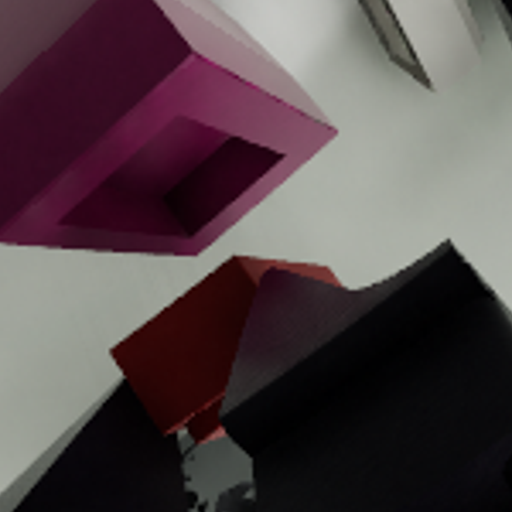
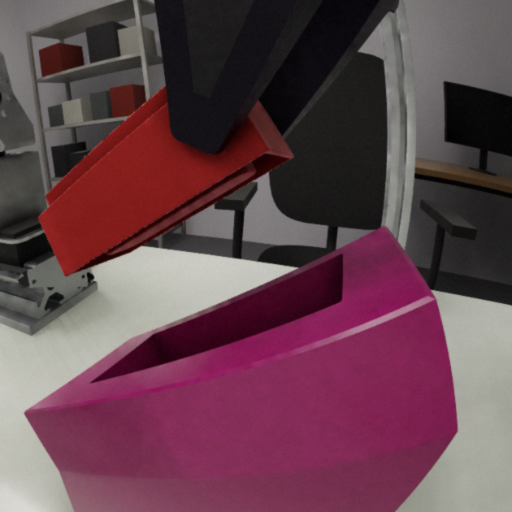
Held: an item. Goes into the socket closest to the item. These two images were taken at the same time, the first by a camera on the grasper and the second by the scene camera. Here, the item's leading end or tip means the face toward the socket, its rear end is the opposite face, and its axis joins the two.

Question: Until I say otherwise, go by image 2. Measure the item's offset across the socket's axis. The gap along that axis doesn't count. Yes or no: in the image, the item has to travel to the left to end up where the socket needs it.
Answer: Yes

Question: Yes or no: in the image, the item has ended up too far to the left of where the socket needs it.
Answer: No

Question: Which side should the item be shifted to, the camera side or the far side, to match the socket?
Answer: The camera side, 6.1 mm.

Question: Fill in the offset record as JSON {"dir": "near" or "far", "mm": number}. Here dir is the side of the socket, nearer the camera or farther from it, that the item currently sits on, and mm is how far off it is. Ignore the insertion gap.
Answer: {"dir": "far", "mm": 6.1}

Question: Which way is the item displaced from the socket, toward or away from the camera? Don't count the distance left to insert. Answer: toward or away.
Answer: away

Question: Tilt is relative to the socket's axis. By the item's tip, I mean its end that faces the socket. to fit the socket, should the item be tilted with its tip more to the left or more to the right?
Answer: right
